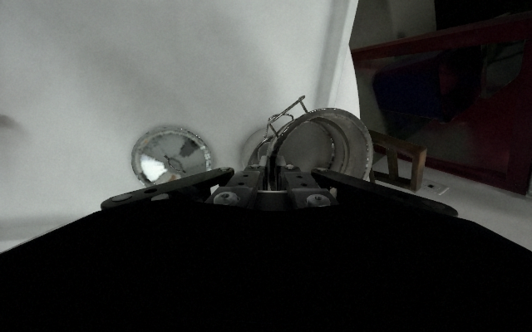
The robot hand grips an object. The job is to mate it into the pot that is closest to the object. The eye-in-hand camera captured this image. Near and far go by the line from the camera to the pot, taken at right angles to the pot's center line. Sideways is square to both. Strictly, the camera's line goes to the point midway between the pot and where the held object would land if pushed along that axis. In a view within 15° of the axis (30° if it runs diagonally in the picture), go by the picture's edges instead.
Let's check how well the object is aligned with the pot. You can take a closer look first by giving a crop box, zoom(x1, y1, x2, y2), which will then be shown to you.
zoom(240, 50, 410, 220)
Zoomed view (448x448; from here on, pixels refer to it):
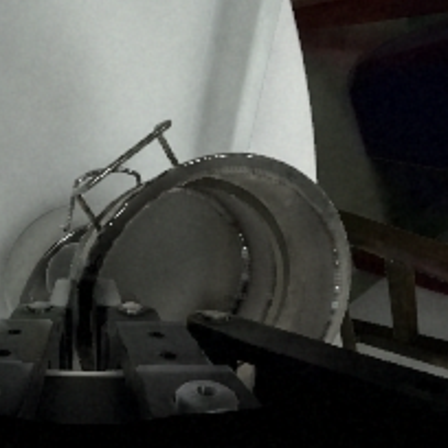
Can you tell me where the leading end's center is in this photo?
[161, 279]
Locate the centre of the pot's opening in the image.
[120, 320]
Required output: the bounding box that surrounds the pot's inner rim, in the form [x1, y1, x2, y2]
[24, 225, 207, 405]
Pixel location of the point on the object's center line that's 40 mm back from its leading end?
[208, 308]
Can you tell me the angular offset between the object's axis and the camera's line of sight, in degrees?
27.9°
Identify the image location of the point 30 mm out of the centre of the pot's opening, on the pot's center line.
[149, 348]
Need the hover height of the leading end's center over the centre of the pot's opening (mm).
9.5 mm
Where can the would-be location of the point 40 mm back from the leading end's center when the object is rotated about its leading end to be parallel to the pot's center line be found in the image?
[215, 312]
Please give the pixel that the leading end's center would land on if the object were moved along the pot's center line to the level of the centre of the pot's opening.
[151, 273]
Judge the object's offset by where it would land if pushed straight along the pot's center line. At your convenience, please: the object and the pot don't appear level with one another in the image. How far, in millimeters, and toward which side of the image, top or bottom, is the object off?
Toward the top, 25.3 mm
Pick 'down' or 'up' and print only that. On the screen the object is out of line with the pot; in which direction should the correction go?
down
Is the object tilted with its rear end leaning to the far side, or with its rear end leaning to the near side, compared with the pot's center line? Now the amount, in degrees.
Near side, 4.6°
